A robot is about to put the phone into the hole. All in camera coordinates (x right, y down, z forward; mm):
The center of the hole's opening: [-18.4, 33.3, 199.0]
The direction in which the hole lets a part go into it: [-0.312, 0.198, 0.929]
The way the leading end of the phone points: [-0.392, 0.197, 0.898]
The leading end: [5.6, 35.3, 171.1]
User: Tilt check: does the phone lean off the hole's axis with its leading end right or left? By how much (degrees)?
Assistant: 5° left
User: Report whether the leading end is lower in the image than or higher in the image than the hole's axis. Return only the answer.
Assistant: lower
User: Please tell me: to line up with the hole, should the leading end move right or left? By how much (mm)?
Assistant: 14 mm left
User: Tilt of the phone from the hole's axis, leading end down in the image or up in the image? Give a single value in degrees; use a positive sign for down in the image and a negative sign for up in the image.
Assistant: 0
